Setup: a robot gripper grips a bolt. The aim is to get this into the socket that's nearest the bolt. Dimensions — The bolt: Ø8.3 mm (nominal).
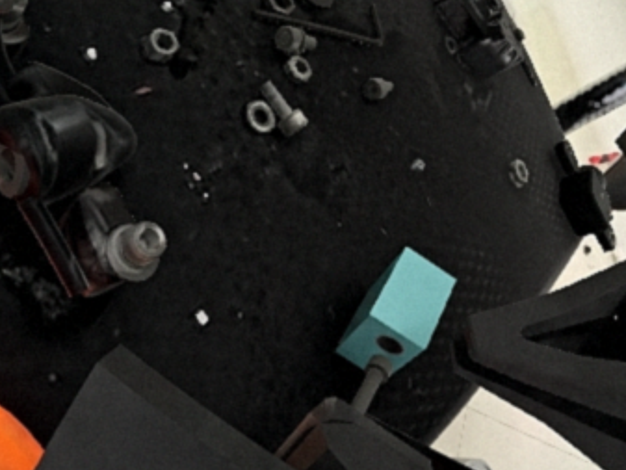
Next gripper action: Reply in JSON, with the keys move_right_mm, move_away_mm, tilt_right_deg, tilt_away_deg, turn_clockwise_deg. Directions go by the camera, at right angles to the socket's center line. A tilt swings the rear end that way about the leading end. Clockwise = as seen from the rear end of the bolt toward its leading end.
{"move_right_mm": -0.4, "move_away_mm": 2.0, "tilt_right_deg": 1, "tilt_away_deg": 12, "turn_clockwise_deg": 0}
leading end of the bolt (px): [382, 362]
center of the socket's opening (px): [389, 345]
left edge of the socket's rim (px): [377, 339]
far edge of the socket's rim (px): [386, 351]
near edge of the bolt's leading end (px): [386, 354]
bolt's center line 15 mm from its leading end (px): [364, 396]
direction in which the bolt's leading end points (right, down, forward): [0.41, -0.53, 0.74]
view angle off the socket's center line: 59°
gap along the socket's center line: 8 mm
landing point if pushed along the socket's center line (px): [392, 342]
